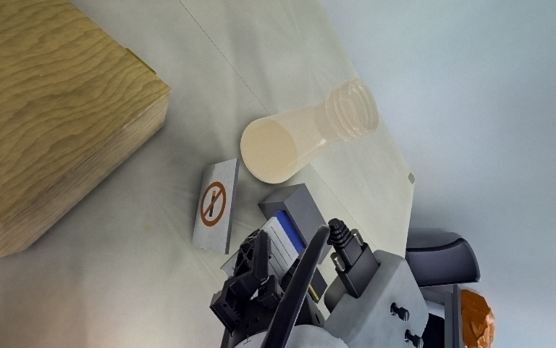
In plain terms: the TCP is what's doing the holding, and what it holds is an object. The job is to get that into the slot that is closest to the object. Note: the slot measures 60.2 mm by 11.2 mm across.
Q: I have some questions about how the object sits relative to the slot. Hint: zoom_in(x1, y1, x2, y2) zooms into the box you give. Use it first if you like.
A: zoom_in(230, 160, 330, 260)
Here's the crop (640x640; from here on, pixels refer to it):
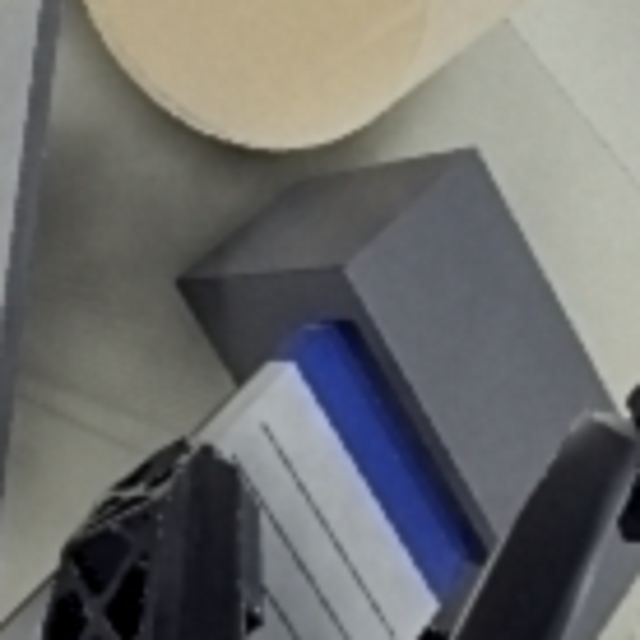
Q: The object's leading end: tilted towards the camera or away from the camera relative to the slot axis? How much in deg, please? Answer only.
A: away, 1°
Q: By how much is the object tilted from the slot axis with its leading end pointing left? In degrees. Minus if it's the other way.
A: +2
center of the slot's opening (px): (408, 444)
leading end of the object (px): (391, 438)
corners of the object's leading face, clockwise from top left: (310, 321), (335, 320), (471, 552), (444, 547)
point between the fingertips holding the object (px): (271, 587)
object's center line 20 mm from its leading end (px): (329, 512)
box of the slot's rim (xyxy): [317, 318, 497, 568]
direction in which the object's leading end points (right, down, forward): [0.62, -0.49, 0.61]
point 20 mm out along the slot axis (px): (345, 515)
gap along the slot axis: 0.29 cm
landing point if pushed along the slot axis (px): (400, 428)
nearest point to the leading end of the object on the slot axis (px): (399, 454)
